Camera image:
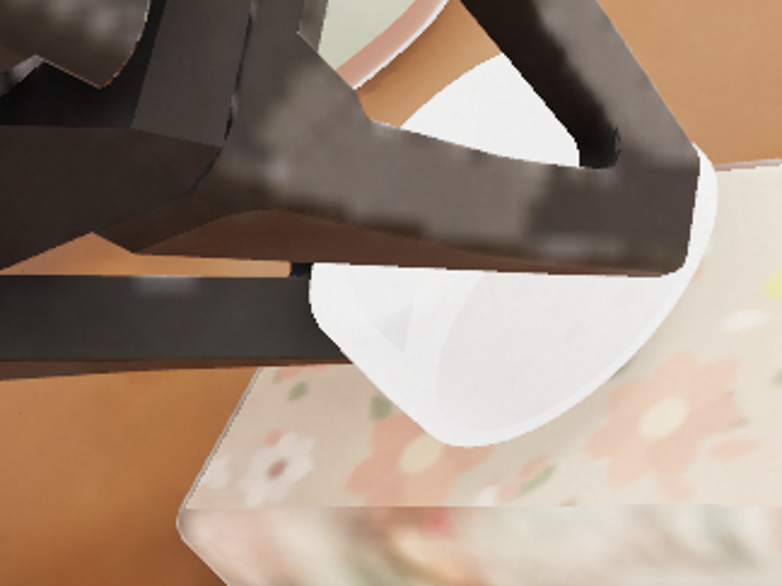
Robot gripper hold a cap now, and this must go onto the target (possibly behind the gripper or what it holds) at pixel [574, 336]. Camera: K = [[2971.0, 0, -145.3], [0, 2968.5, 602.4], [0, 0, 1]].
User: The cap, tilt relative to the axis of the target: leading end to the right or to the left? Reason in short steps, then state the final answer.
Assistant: Leading end at [564, 295]
10 mm back along its center line: [506, 242]
If it were straight, that would be at [517, 238]
The difference has a component of 10.5 px to the left
At about 9.06 px/mm, that's 10.5 / 9.06 = 1.2 mm
Its rear end leans asin(1.2 / 10) = 7° that way, so its leading end points to the right
So: Right
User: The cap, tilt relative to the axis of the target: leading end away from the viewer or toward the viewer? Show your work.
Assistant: Leading end at [564, 295]
10 mm back along its center line: [506, 242]
If it were straight, that would be at [517, 238]
The difference has a component of 5.4 px away from the viewer
At about 4.78 px/mm, that's 5.4 / 4.78 = 1.1 mm
Its rear end leans asin(1.1 / 10) = 6° that way, so its leading end points toward the viewer
So: Toward
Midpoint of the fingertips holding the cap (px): [536, 265]
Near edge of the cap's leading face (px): [622, 369]
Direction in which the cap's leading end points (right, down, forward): [0.74, 0.57, 0.36]
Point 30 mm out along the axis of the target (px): [432, 165]
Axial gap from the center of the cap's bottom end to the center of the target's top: 4.5 mm
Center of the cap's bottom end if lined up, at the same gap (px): [554, 311]
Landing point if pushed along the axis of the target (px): [584, 320]
